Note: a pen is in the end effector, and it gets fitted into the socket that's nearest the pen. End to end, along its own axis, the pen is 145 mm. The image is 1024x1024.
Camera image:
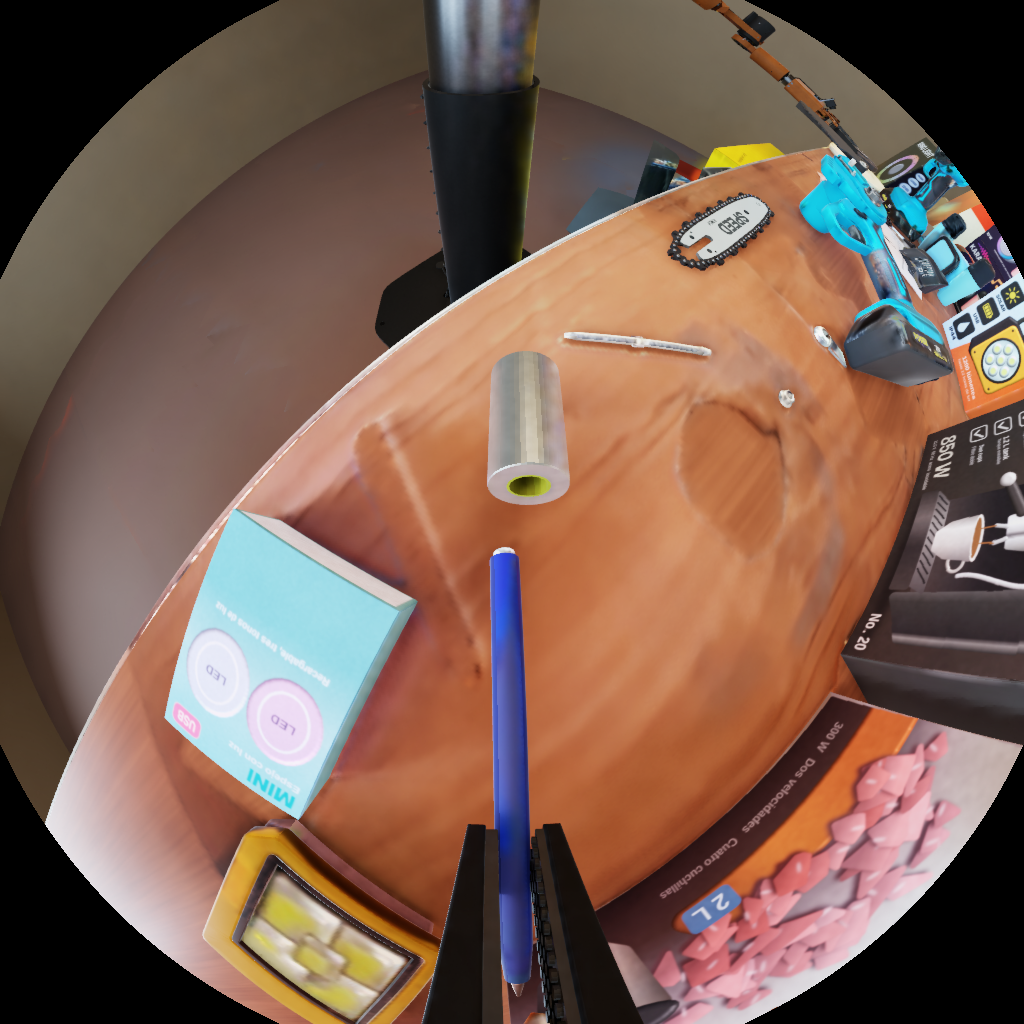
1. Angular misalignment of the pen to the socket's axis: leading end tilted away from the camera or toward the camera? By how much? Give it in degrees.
away, 7 degrees

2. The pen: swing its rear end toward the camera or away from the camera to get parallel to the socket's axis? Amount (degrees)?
away, 7 degrees

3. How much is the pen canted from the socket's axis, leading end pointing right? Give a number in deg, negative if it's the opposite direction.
-2

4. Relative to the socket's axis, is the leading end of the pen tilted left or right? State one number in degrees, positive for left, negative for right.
2

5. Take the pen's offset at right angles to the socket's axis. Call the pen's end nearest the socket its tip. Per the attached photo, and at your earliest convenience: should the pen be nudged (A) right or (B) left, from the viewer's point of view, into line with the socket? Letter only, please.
A

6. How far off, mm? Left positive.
8.2 mm

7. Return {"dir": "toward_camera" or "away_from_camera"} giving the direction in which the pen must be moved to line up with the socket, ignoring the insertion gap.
{"dir": "toward_camera"}

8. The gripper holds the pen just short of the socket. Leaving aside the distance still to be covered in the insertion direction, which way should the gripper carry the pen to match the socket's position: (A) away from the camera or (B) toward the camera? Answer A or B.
B
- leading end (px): (504, 552)
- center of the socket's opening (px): (528, 486)
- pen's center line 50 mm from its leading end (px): (508, 712)
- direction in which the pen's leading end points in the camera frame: [-0.03, -0.84, 0.55]
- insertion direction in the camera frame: [0.00, -0.90, 0.43]

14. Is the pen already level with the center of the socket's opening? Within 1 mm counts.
no
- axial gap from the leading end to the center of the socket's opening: 22.0 mm
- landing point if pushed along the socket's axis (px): (504, 491)
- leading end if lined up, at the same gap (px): (530, 548)
